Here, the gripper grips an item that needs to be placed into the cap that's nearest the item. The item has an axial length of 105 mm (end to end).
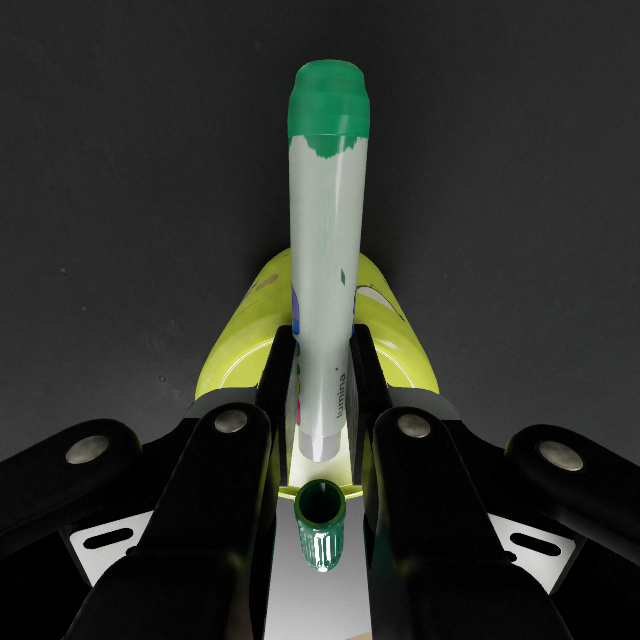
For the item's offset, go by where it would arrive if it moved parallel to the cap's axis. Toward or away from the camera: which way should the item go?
Toward the camera
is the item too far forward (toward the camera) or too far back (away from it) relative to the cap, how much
too far back, 2 mm
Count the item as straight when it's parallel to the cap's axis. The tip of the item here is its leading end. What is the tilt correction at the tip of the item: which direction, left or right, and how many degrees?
Right, 3°
